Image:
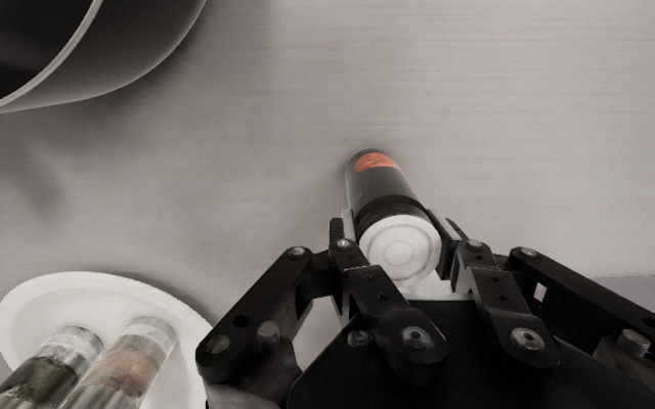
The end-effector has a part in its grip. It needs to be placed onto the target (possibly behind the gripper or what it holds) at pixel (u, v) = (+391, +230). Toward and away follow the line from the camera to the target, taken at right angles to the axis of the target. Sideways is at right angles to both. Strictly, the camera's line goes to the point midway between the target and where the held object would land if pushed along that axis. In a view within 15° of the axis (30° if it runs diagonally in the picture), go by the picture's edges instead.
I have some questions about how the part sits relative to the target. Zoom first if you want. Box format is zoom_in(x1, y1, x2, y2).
zoom_in(360, 160, 500, 300)
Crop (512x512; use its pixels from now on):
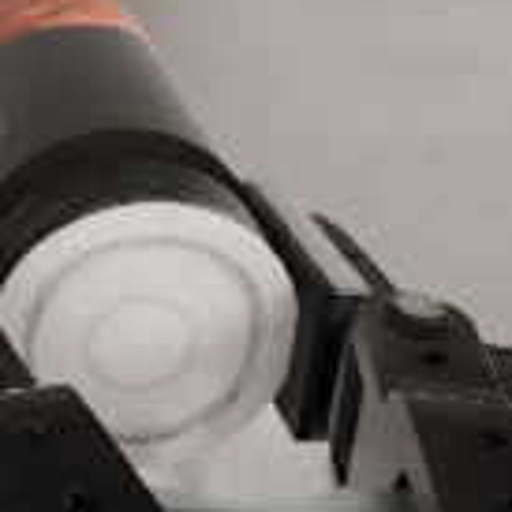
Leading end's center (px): (120, 291)
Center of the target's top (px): (112, 260)
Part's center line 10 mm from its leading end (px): (136, 332)
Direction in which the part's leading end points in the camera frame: [0.00, -0.43, 0.91]
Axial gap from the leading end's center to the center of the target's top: 2.5 mm
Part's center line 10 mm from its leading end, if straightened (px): (134, 332)
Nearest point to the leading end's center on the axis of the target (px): (116, 270)
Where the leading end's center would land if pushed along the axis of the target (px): (117, 282)
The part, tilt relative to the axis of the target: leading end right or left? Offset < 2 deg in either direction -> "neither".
neither
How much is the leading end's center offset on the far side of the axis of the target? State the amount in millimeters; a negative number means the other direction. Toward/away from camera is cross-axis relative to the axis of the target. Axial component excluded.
+3.6
